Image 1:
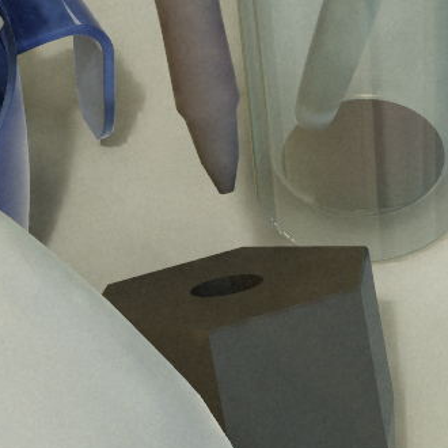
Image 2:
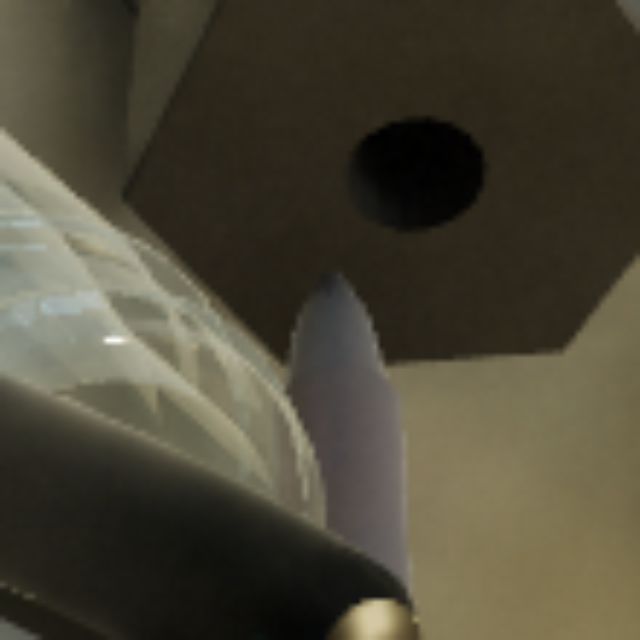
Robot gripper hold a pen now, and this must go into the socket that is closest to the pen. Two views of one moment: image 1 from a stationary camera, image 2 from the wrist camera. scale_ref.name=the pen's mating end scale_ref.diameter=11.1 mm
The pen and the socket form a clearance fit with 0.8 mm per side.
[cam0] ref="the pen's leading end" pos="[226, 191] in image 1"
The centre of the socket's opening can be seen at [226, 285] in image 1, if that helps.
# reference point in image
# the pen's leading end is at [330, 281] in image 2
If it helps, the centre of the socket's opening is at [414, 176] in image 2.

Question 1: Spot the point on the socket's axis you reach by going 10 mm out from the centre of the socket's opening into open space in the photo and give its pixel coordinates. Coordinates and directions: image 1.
[216, 229]
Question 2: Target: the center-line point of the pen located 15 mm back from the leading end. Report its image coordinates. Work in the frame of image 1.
[209, 108]
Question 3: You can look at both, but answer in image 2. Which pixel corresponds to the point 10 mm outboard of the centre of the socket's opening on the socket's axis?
[414, 253]
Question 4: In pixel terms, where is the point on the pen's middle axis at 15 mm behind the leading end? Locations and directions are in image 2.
[336, 407]
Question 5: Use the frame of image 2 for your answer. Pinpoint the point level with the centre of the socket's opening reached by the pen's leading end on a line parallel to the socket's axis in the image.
[334, 166]
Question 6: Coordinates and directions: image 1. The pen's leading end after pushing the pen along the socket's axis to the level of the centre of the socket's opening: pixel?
[241, 272]
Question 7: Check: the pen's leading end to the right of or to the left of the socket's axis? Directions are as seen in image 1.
Right
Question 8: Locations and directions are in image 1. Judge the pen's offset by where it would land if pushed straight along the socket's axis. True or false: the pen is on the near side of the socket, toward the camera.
False
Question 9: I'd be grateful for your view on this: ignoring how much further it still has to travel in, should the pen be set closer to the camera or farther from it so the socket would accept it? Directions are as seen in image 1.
closer
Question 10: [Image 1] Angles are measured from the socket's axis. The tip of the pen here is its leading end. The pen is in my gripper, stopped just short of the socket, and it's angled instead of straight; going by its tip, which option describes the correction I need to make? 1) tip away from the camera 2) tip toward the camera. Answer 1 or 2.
2
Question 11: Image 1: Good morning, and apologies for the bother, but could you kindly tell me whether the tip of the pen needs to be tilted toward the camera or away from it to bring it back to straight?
Toward
